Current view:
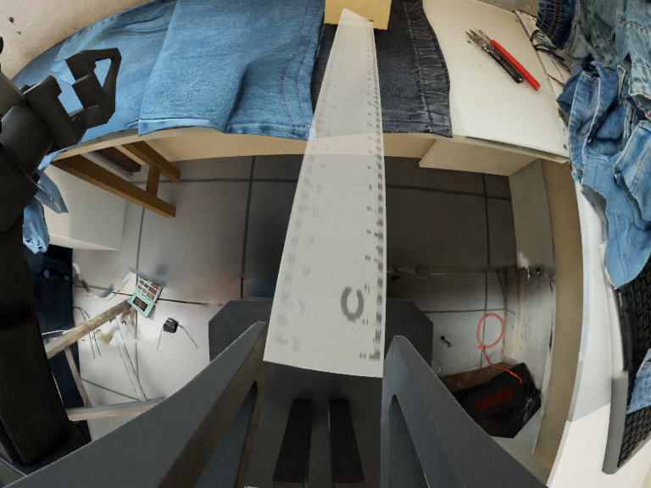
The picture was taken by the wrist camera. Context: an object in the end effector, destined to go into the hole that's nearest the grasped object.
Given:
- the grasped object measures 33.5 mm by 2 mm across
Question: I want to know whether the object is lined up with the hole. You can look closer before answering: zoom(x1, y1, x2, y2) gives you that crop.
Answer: zoom(310, 0, 410, 100)
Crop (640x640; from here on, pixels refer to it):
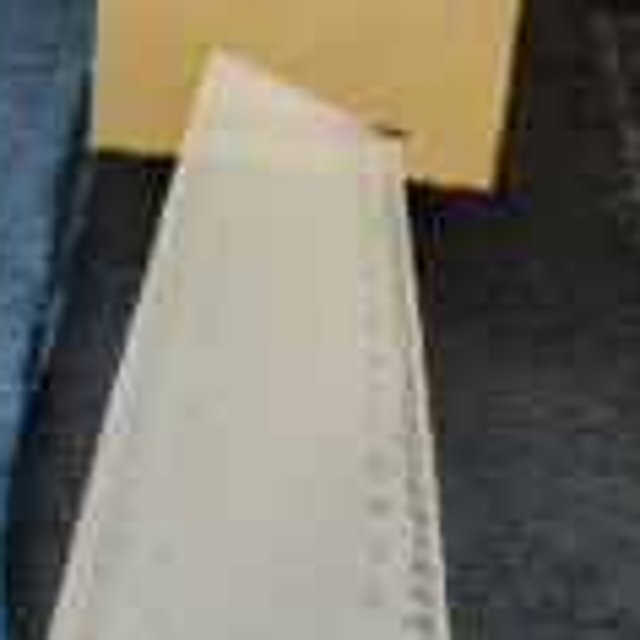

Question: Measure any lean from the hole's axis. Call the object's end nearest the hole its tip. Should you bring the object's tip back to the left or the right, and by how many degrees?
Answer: The left, 2°

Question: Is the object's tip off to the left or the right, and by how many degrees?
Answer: The right, 2°

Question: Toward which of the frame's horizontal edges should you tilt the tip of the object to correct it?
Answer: Toward the bottom edge

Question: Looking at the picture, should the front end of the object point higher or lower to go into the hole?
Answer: lower

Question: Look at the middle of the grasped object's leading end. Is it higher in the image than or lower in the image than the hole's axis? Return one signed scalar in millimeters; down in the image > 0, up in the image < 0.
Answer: -6.1

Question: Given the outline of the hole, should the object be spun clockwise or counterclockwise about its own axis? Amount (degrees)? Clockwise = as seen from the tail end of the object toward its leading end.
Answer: counterclockwise, 23°

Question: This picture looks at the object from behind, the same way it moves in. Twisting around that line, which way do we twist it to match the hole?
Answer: Counterclockwise.
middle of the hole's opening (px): (300, 126)
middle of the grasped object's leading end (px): (304, 98)
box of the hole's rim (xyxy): [193, 107, 408, 143]
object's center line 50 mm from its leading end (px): (299, 174)
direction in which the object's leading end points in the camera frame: [0.10, -0.86, 0.51]

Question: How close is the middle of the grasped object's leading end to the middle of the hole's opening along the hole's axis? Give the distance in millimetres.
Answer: Unclear from nearly end-on: probably 0 to 18 mm. A side view would settle it.
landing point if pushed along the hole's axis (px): (303, 94)
